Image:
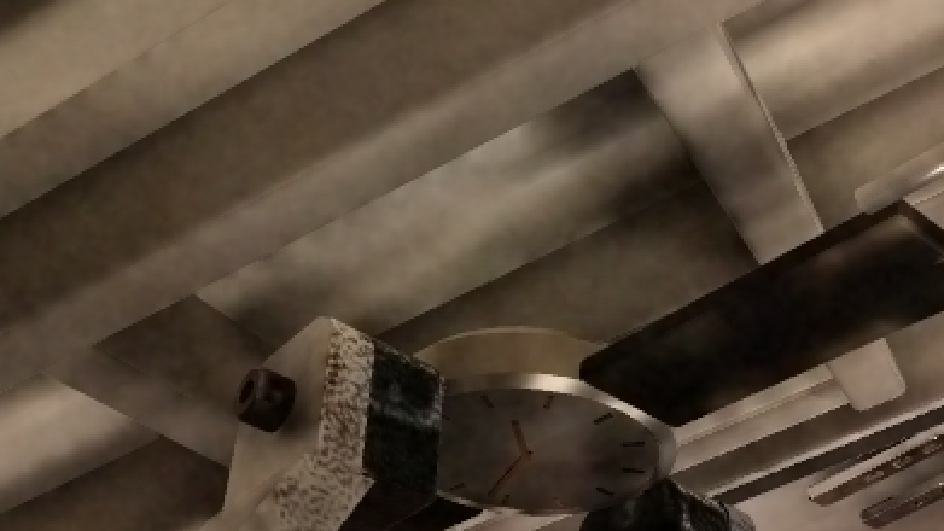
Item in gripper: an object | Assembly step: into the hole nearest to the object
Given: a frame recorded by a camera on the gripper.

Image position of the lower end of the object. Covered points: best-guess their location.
[529, 397]

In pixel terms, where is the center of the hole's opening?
[446, 307]

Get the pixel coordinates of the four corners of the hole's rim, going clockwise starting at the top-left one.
[91, 347], [636, 68], [766, 271], [316, 471]

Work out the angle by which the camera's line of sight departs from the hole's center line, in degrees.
56°

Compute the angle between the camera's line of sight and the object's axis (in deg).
60°

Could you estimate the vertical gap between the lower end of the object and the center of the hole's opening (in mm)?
10.6 mm

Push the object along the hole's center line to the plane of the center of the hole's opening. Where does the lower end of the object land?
[511, 324]

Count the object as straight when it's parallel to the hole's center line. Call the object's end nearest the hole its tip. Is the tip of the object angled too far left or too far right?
Too far right

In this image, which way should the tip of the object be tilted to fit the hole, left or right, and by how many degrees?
Left, 15 degrees

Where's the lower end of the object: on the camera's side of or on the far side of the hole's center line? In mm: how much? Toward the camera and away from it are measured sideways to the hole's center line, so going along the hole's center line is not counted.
Far side, 6.8 mm

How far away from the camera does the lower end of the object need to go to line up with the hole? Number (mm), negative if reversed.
-6.8

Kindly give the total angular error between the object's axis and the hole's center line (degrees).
15°
